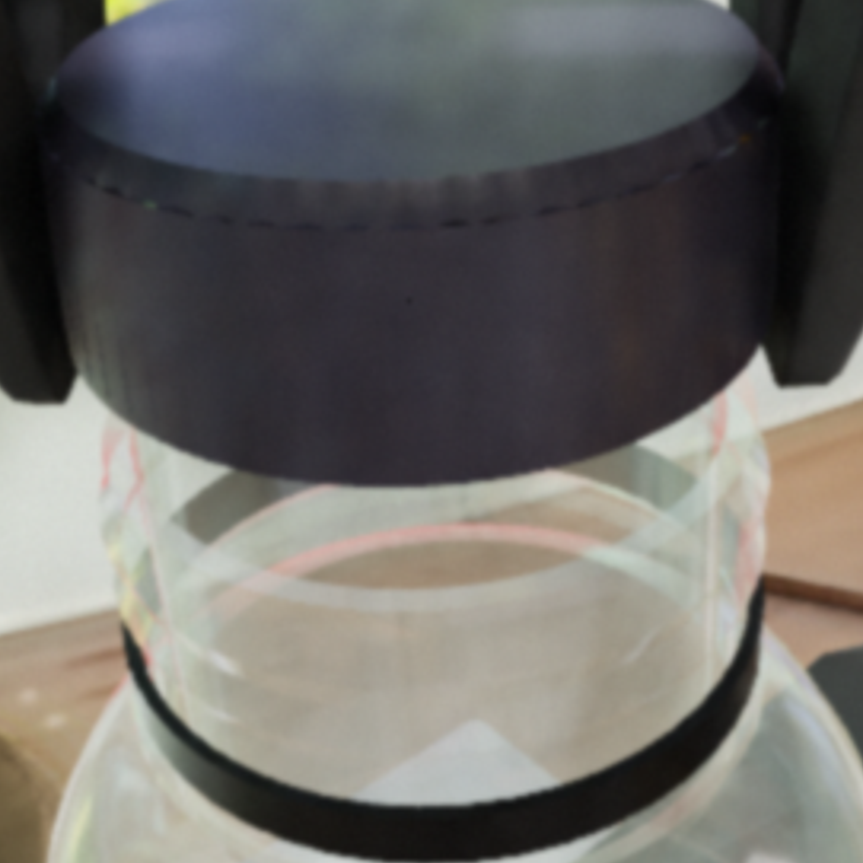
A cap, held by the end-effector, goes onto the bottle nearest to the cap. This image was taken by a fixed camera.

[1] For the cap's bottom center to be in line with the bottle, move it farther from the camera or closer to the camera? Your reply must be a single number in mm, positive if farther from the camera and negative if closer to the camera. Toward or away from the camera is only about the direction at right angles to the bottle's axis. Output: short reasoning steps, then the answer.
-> Bottom at [418, 286], bottle at [427, 399]
Gap along the axis ≈ 6.2 mm
Pushed straight on, it lands at [425, 383]
Its miss has a component of 16.6 px farther from the camera
Scale that way ≈ 9.2 px/mm
Offset = 16.6 / 9.2 = 1.8 mm
=> -1.8
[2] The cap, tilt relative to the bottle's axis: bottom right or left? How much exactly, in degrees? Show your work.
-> Bottom at [418, 286]
10 mm back along its center line: [409, 116]
If it were straight, that would be at [407, 116]
The difference has a component of 1.8 px right
At about 19.12 px/mm, that's 1.8 / 19.12 = 0.1 mm
Its rear end leans asin(0.1 / 10) = 1° that way, so its bottom points left
=> Left, 1 degree
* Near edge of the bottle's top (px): [443, 611]
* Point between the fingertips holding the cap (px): [420, 350]
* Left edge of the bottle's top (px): [103, 416]
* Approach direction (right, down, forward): [0.04, 0.94, 0.34]
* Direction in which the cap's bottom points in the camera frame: [0.03, 0.94, 0.33]
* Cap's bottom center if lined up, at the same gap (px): [420, 302]
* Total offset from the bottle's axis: 1.8 mm
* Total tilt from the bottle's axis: 1 degree
